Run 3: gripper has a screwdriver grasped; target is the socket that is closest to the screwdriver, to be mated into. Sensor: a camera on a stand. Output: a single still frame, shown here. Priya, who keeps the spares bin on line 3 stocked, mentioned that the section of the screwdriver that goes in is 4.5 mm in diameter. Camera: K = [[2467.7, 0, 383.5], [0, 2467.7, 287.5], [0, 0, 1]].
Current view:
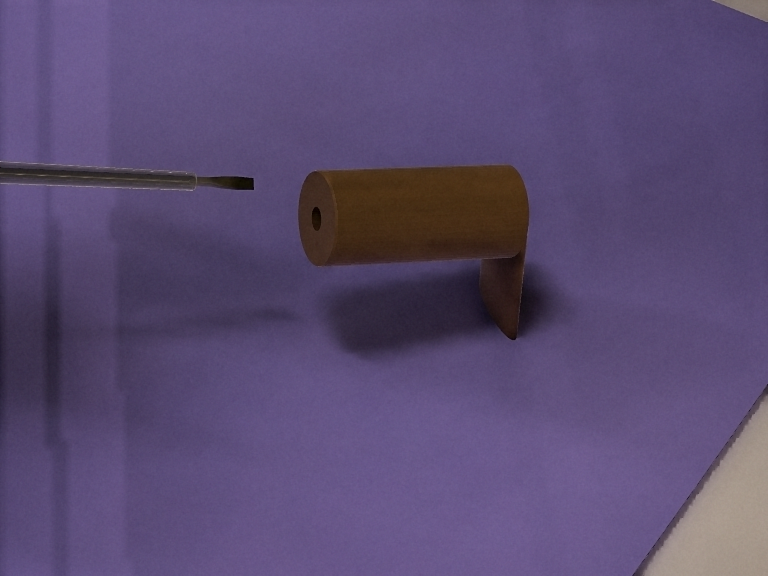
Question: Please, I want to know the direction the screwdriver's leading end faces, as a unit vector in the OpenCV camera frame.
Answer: [0.92, 0.03, 0.38]
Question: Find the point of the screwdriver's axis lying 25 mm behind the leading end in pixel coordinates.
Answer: (150, 179)
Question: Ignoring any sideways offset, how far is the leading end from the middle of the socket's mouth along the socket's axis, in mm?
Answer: 15 mm
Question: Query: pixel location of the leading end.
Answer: (253, 184)
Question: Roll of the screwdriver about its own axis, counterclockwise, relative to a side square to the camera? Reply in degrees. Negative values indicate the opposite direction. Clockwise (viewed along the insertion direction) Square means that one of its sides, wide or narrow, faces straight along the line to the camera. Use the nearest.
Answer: 13
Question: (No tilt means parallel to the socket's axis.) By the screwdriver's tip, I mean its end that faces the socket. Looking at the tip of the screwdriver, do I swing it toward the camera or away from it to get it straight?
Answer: Away
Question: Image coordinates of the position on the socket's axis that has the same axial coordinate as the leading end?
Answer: (255, 221)
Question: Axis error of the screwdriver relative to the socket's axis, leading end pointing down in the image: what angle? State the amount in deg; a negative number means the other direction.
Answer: 4
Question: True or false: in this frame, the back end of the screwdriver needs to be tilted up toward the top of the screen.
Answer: False
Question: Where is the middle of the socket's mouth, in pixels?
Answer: (316, 218)
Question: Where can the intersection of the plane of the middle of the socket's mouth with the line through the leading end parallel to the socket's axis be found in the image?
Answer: (314, 181)
